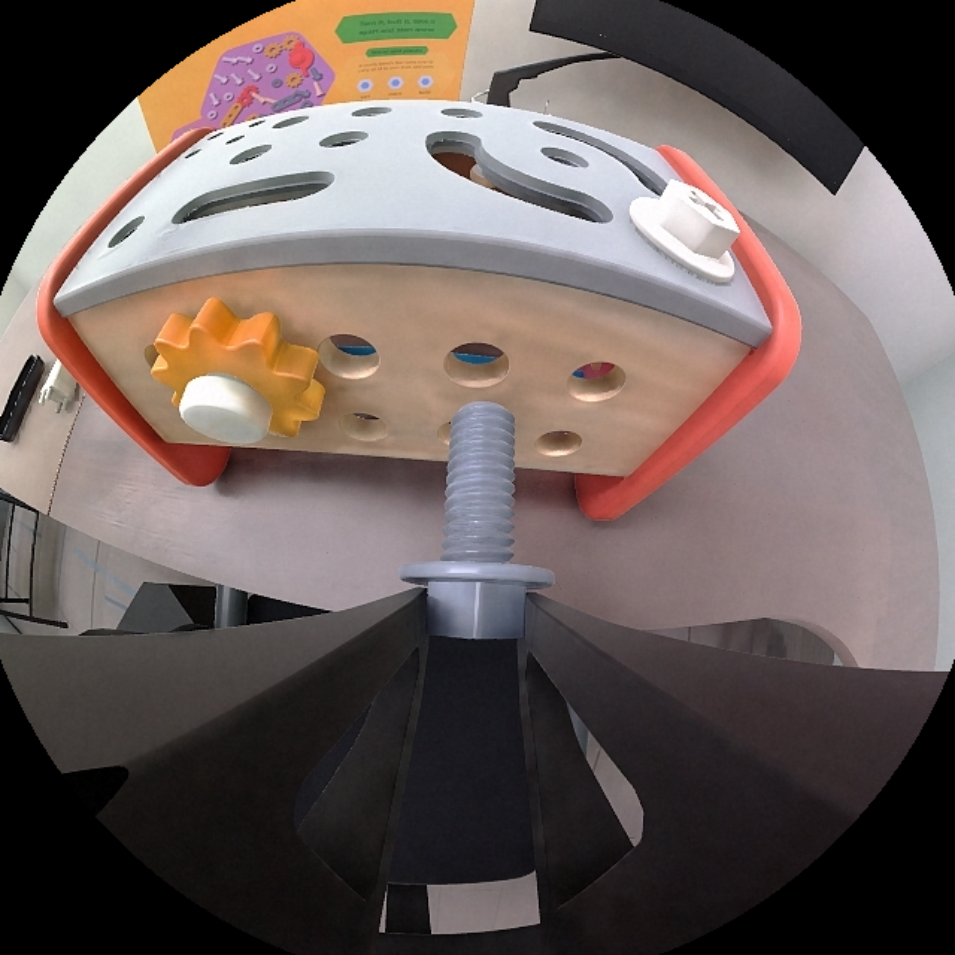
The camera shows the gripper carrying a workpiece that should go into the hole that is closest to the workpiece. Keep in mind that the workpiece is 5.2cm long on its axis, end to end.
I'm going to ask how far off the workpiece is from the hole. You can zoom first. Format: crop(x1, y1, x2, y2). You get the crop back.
crop(370, 270, 740, 640)
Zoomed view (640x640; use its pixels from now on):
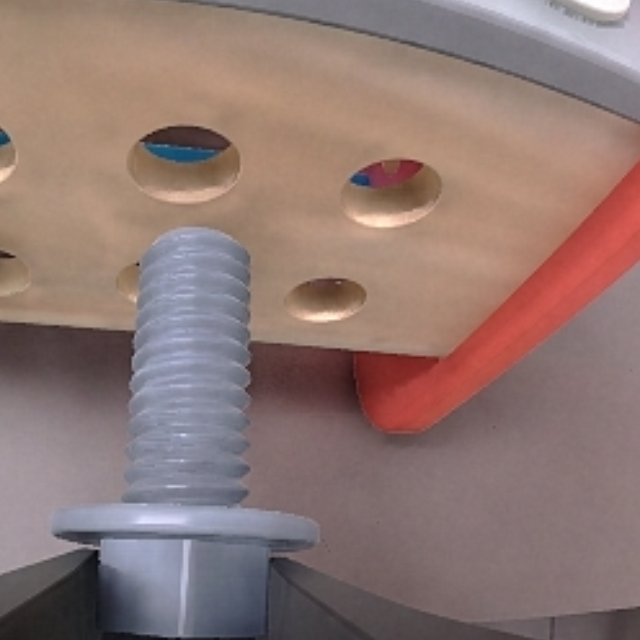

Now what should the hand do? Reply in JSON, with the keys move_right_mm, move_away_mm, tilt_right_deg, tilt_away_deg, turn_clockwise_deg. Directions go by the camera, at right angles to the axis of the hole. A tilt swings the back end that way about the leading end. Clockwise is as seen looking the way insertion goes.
{"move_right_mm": -2.4, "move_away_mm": -3.2, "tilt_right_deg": 1, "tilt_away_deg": -5, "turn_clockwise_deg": 0}
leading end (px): (199, 250)
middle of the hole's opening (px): (184, 166)
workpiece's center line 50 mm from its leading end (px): (184, 614)
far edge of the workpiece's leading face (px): (198, 275)
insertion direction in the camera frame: [0.02, -0.89, 0.45]
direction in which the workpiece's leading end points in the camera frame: [0.04, -0.93, 0.37]
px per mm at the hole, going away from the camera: 4.5
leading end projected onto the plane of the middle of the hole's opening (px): (199, 180)
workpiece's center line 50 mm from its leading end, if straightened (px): (195, 615)
